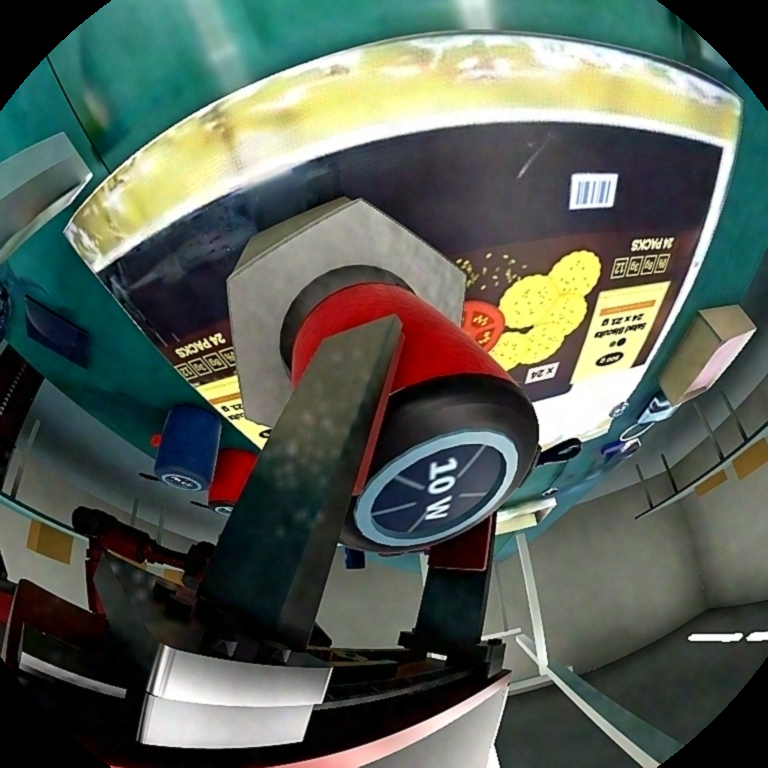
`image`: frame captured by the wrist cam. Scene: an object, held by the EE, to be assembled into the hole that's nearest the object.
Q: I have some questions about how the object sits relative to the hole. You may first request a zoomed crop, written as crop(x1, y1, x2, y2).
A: crop(230, 200, 620, 590)
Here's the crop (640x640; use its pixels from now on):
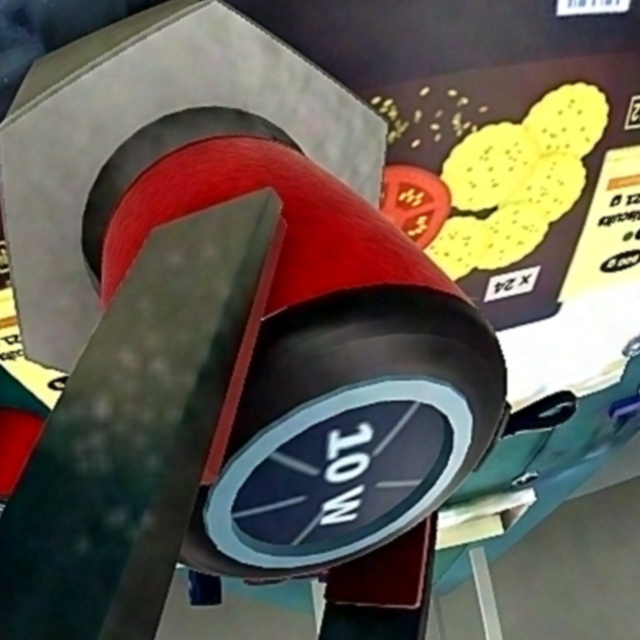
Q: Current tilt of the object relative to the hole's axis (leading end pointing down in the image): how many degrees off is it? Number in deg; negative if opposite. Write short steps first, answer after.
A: Leading end at (226, 253)
50 mm back along its center line: (279, 354)
If it were straight, that would be at (296, 330)
The difference has a component of 22.8 px down in the image
At about 3.85 px/mm, that's 22.8 / 3.85 = 5.9 mm
Its back end leans asin(5.9 / 50) = 7° that way, so its leading end points up in the image
Answer: -7
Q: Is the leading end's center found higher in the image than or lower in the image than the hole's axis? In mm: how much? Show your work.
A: Leading end at (226, 253), hole at (210, 233)
Gap along the axis ≈ 7.2 mm
Pushed straight in, it lands at (219, 245)
Its miss has a component of 13.0 px down in the image
Scale that way ≈ 3.03 px/mm
Offset = 13.0 / 3.03 = 4.3 mm
Answer: 4.3 mm lower
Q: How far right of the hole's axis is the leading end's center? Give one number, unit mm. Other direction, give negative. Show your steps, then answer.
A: Leading end at (226, 253), hole at (210, 233)
Gap along the axis ≈ 7.2 mm
Pushed straight in, it lands at (219, 245)
Its miss has a component of 8.8 px right
Scale that way ≈ 3.11 px/mm
Offset = 8.8 / 3.11 = 2.8 mm
Answer: 2.8
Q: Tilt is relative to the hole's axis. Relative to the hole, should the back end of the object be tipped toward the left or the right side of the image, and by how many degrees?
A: Toward the right side, 4 degrees
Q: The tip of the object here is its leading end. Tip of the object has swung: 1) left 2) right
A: 2
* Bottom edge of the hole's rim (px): (214, 344)
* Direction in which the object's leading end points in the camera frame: [-0.27, -0.53, 0.80]
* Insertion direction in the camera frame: [-0.35, -0.42, 0.84]
